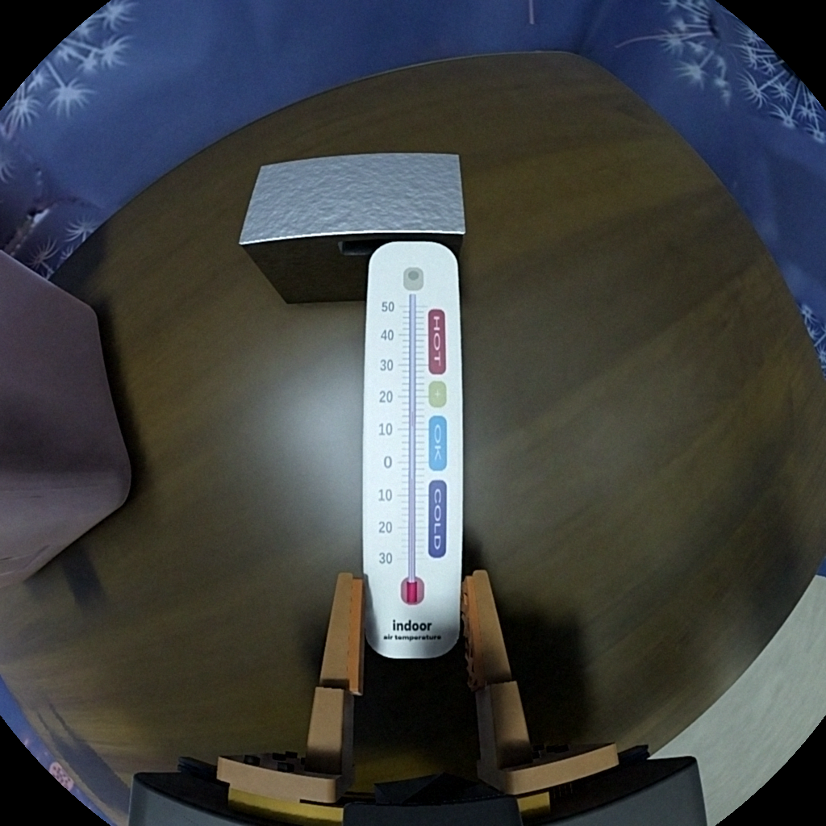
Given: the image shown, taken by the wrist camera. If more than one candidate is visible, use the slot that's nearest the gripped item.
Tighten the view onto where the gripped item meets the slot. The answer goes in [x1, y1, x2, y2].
[220, 160, 640, 580]
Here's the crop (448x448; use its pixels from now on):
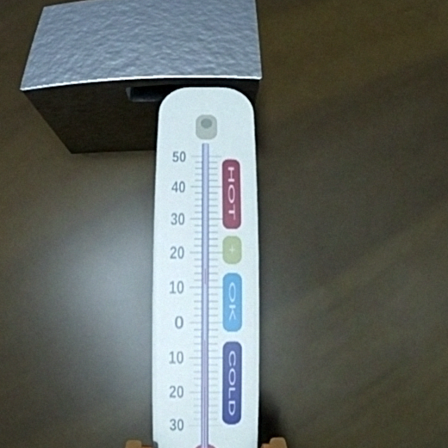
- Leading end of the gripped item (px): (206, 93)
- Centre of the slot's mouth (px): (171, 92)
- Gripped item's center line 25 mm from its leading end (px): (206, 157)
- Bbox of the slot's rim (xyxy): [125, 84, 217, 101]
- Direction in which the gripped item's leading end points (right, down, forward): [0.00, -0.99, 0.12]
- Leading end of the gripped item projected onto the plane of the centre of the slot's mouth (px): (206, 86)

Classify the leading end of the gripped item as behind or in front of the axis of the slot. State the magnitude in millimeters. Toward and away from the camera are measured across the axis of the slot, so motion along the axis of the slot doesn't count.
4.6 mm in front
